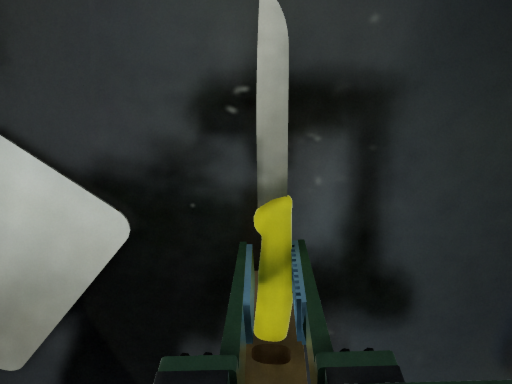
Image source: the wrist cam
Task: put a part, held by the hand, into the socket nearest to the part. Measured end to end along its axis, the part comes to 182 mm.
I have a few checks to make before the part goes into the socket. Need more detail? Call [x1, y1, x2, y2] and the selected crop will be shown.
[200, 184, 400, 384]
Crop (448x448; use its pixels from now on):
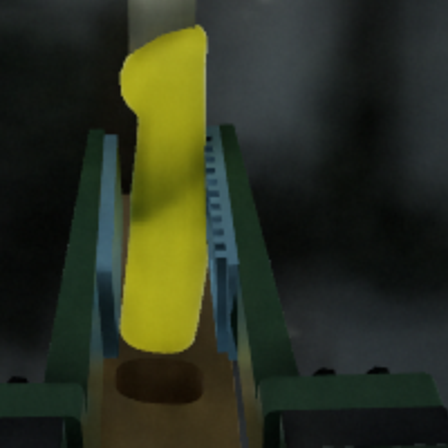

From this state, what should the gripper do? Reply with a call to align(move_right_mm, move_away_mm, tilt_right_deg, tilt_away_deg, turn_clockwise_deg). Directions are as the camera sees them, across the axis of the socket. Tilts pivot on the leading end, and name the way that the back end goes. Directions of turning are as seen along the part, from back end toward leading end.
align(0.3, -1.6, 0, 0, 0)

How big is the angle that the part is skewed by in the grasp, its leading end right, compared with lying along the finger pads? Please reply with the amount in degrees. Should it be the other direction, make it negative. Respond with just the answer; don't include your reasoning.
-4
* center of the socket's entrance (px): [159, 380]
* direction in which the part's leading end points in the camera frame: [-0.01, 0.88, 0.47]
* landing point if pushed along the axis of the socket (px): [158, 375]
